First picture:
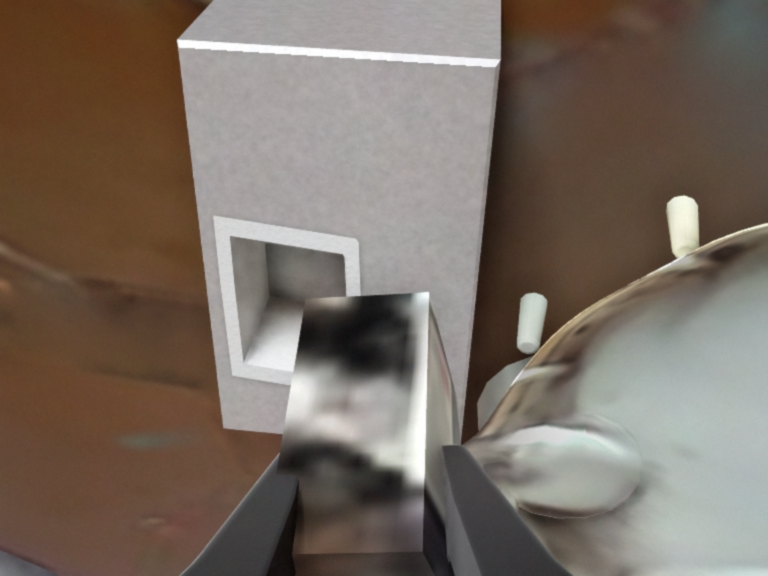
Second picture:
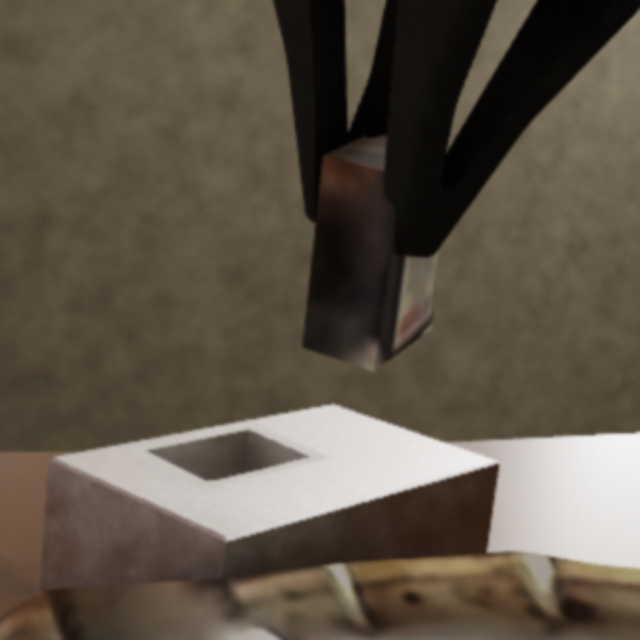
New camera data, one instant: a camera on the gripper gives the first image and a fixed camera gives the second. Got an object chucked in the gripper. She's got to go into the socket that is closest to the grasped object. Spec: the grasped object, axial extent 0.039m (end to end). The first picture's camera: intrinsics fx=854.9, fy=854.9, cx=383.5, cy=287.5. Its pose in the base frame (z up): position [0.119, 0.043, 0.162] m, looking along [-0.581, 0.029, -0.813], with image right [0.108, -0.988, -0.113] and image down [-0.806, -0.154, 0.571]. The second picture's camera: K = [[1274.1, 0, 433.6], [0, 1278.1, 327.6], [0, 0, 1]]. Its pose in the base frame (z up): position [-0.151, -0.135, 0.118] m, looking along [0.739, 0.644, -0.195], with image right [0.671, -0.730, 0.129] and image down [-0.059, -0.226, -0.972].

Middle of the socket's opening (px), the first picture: [291, 312]
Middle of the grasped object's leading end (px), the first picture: [387, 354]
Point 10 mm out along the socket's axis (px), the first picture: [280, 344]
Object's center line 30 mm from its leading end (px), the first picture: [378, 537]
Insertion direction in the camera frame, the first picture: [0.11, -0.57, 0.81]
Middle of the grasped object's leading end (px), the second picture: [369, 337]
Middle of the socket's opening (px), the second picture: [230, 453]
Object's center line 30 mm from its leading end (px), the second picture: [377, 199]
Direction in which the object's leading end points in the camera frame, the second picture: [-0.07, 0.92, 0.39]
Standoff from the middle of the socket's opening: 28.9 mm
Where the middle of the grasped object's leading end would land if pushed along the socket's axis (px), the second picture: [352, 470]
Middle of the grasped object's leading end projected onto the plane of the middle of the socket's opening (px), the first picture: [404, 252]

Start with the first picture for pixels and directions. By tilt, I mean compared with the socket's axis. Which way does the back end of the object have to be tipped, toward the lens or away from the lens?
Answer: Toward the lens

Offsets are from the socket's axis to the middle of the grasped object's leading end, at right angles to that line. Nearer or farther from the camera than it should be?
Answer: nearer

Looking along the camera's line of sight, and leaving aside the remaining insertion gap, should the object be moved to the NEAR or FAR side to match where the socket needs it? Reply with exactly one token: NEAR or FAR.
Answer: FAR

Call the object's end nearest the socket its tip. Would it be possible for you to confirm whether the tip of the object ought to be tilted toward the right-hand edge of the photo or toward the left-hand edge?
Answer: It ought to be tilted toward the right-hand edge.

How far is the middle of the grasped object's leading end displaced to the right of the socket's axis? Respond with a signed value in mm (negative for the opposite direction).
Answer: 17.4

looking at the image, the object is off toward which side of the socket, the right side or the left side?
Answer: the right side

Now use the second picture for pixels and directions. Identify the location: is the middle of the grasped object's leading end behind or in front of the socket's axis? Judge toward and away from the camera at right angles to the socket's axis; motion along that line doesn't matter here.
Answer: In front
